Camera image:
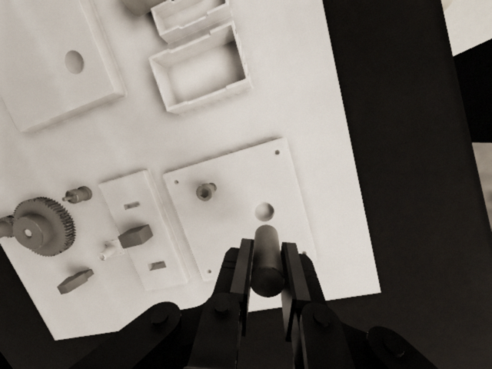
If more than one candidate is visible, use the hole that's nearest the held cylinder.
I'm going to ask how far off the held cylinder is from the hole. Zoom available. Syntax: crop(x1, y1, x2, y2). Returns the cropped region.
crop(190, 200, 340, 350)
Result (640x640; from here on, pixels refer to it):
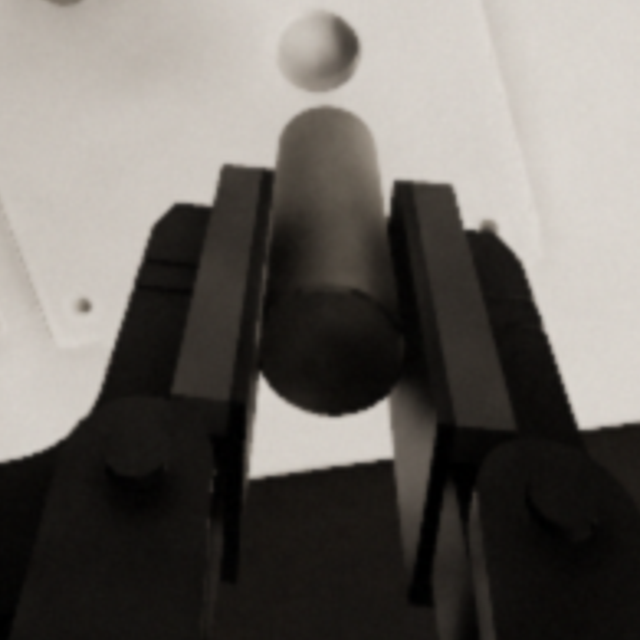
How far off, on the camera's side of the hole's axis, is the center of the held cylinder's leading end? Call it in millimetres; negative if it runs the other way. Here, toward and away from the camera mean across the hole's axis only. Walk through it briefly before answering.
Leading end at (326, 150), hole at (316, 51)
Gap along the axis ≈ 33.3 mm
Pushed straight in, it lands at (331, 73)
Its miss has a component of 20.2 px away from the camera
Scale that way ≈ 4.7 px/mm
Offset = 20.2 / 4.7 = 4.3 mm
Answer: -4.3
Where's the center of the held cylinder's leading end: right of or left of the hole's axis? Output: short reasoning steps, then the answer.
Leading end at (326, 150), hole at (316, 51)
Gap along the axis ≈ 33.3 mm
Pushed straight in, it lands at (331, 73)
Its miss has a component of 17.2 px right
Scale that way ≈ 5.03 px/mm
Offset = 17.2 / 5.03 = 3.4 mm
Answer: Right
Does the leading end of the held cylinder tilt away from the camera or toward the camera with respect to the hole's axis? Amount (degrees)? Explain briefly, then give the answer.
Leading end at (326, 150)
30 mm back along its center line: (328, 253)
If it were straight, that would be at (320, 259)
The difference has a component of 6.4 px toward the camera
At about 6.93 px/mm, that's 6.4 / 6.93 = 0.9 mm
Its tail end leans asin(0.9 / 30) = 2° that way, so its leading end points away from the camera
Answer: Away, 2°
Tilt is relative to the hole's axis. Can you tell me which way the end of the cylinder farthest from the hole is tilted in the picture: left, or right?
Right
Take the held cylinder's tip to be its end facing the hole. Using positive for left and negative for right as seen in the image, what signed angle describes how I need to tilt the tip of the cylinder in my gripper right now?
-2°
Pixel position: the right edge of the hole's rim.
(359, 56)
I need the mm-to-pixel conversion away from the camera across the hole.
4.7
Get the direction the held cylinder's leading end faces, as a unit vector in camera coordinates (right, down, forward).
[0.09, -0.19, 0.98]
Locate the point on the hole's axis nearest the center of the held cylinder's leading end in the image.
(307, 124)
